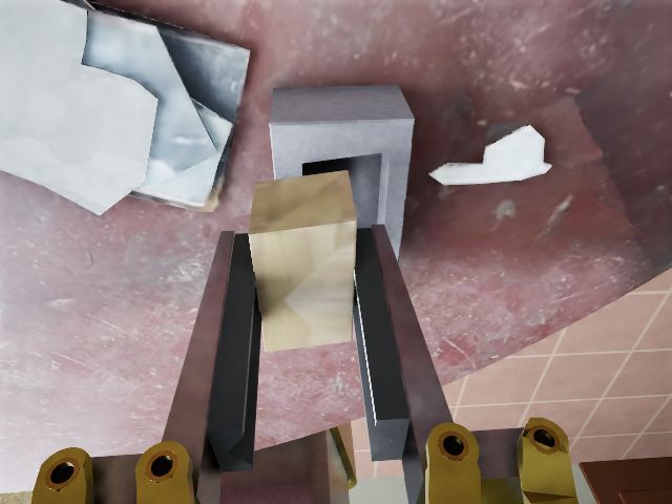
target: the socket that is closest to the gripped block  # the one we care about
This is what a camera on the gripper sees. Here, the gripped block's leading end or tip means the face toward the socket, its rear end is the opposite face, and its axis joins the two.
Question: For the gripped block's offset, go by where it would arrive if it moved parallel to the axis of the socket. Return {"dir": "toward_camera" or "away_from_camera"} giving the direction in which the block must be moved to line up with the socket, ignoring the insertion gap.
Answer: {"dir": "away_from_camera"}
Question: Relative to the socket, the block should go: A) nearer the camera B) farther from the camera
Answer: B
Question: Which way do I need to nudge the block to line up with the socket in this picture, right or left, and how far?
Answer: Right, 15.6 mm
